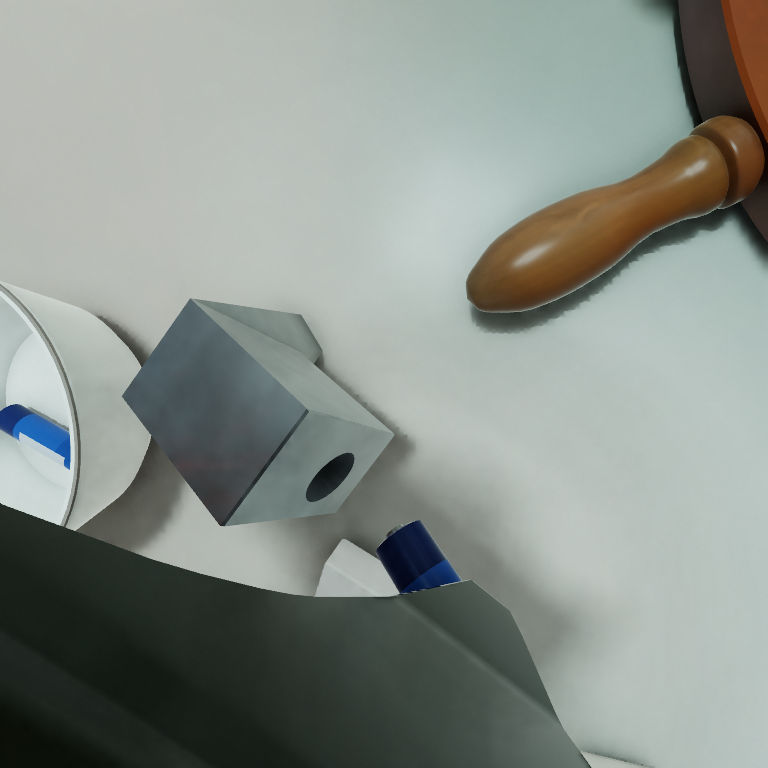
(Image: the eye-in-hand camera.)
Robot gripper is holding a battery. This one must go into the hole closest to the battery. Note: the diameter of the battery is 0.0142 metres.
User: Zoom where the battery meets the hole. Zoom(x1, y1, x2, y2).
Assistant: zoom(260, 410, 460, 610)
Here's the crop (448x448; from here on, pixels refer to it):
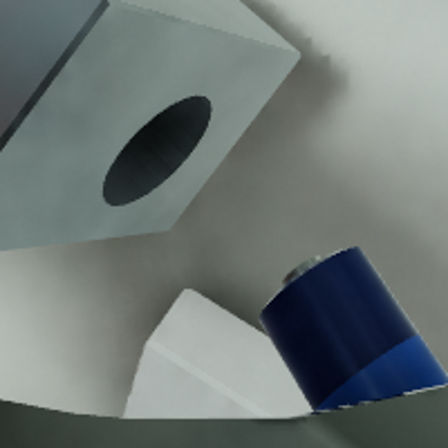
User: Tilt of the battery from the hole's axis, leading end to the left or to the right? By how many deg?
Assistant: Right, 12°
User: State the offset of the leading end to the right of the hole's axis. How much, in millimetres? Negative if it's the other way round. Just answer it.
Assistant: 2.1
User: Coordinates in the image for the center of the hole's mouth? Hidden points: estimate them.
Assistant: [159, 151]
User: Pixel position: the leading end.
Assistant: [301, 269]
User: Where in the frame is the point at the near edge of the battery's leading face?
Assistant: [293, 260]
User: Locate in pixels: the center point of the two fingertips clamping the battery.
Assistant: [384, 435]
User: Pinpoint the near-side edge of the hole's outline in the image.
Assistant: [138, 130]
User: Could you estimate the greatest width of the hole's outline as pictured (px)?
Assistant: 146 px
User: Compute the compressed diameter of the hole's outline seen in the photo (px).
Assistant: 55 px
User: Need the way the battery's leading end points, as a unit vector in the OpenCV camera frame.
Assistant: [-0.54, -0.70, 0.47]
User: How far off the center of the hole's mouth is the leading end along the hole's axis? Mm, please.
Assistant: 23.1 mm
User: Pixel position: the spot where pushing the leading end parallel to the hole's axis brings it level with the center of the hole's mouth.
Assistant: [171, 139]
